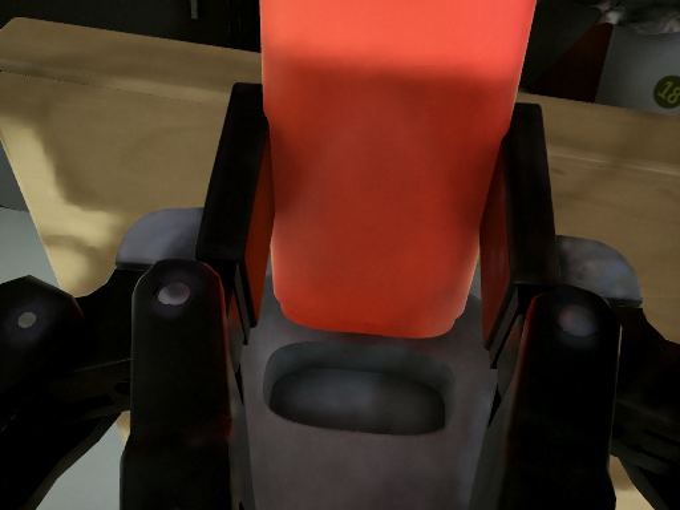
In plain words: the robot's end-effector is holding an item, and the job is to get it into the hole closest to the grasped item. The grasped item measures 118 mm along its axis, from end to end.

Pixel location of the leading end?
(368, 302)

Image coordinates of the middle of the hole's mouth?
(359, 386)

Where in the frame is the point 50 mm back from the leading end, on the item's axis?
(383, 133)

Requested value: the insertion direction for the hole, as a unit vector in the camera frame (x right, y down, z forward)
[-0.01, 0.51, 0.86]

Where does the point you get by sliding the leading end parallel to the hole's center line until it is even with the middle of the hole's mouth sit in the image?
(366, 317)

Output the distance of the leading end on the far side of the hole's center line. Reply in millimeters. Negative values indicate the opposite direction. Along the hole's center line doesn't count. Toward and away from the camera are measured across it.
17

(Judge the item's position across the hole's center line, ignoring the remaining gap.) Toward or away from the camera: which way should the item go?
Toward the camera

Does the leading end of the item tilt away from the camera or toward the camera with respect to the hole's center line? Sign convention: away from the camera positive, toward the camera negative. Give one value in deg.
-9
